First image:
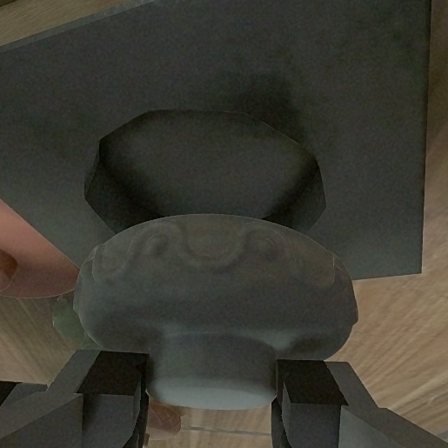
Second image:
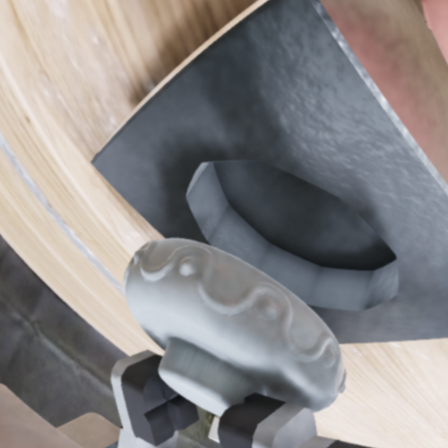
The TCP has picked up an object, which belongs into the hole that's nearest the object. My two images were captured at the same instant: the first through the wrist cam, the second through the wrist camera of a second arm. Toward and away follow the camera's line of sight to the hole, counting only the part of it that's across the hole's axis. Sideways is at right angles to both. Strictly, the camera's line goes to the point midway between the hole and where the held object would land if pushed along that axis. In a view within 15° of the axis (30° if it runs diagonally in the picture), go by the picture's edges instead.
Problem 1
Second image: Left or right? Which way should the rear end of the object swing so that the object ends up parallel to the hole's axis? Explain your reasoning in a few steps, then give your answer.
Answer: Leading end at (244, 308)
20 mm back along its center line: (213, 376)
If it were straight, that would be at (217, 379)
The difference has a component of 4.5 px left
At about 4.14 px/mm, that's 4.5 / 4.14 = 1.1 mm
Its rear end leans asin(1.1 / 20) = 3° that way, so its leading end points right
So: Right
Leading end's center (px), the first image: (216, 272)
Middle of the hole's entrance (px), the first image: (203, 203)
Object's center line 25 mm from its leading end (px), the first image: (210, 389)
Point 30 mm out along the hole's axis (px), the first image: (191, 308)
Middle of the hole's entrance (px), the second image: (287, 248)
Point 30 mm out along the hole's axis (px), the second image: (247, 347)
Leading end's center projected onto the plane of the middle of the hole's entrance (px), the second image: (272, 245)
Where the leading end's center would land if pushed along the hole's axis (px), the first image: (221, 205)
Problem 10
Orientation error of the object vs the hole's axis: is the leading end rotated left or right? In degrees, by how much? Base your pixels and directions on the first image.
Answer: Left, 1°
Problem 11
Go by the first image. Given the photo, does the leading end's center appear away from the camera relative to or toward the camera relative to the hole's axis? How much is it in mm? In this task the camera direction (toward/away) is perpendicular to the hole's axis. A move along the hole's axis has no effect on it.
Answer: Away, 0.5 mm
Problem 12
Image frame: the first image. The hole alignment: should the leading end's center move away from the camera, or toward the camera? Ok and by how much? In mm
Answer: Toward, 0.5 mm
